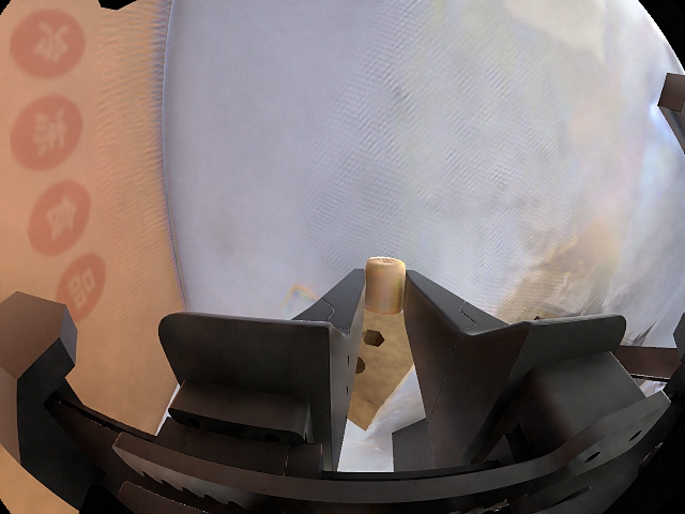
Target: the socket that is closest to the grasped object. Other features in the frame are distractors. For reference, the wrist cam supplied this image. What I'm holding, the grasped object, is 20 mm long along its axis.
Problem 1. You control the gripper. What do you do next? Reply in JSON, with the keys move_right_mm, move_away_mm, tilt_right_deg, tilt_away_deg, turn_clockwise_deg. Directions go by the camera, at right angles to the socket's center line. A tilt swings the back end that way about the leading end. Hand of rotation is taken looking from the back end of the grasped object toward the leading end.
{"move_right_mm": -6.6, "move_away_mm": -2.8, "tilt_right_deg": 12, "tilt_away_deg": -7, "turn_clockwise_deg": 0}
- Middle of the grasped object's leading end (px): [382, 307]
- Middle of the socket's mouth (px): [347, 361]
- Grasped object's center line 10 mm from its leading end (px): [383, 284]
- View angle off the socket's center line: 39.6°
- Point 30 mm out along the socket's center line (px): [361, 316]
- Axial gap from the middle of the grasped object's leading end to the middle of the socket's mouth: 35.1 mm
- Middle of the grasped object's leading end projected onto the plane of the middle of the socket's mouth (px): [362, 361]
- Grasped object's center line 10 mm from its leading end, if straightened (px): [388, 287]
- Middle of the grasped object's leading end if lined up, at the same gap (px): [364, 306]
